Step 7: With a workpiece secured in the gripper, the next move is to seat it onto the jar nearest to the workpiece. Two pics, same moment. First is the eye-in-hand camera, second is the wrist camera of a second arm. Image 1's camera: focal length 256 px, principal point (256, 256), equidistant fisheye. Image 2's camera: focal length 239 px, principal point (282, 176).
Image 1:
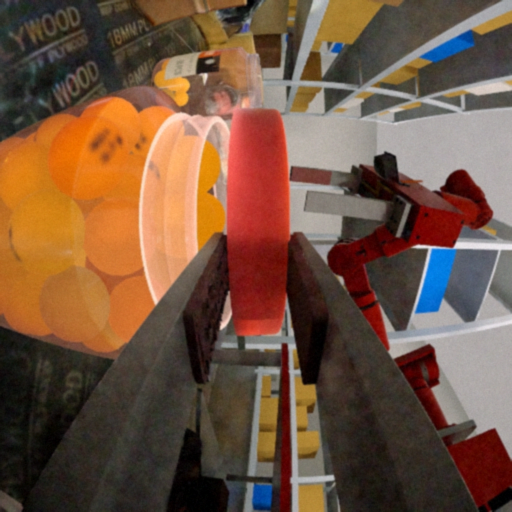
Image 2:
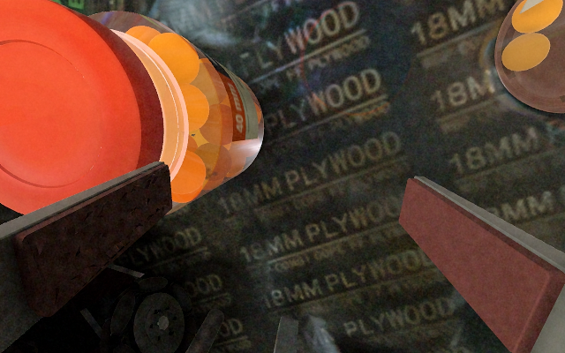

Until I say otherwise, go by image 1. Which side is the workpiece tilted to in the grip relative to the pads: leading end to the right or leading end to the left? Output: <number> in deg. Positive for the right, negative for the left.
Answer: -89

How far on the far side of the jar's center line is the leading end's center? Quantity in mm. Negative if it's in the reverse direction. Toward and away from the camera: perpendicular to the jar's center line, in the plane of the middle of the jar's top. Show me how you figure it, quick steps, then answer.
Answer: Image 1: leading end at (239, 221), jar at (226, 222)
Image 2: leading end at (68, 119), jar at (82, 121)
Let g be the gap along the axis, d the offset away from image 1's camera, and s the offset downward in image 1
s ≈ -0.4 mm
In image 1 it looks 7.2 mm out along the axis: 0.98 g + 0.19 d = 7.2
In image 2 it looks 6.9 mm out along the axis: 0.73 g - 0.62 d + 0.31 s = 6.9
Solving: g = 7.8 mm, d = -2.2 mm
Answer: -2.2

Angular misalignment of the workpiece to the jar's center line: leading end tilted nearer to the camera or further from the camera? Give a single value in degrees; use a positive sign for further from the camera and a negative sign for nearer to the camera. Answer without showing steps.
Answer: -4
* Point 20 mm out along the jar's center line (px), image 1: (260, 222)
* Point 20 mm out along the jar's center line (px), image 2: (50, 120)
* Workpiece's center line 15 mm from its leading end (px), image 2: (44, 118)
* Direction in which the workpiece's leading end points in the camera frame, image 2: [0.06, -0.23, 0.97]
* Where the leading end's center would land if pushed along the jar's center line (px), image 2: (79, 119)
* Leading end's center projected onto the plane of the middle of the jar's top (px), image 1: (225, 222)

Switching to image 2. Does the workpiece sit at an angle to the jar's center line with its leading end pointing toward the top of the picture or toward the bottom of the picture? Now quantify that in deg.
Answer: Up, 2 degrees
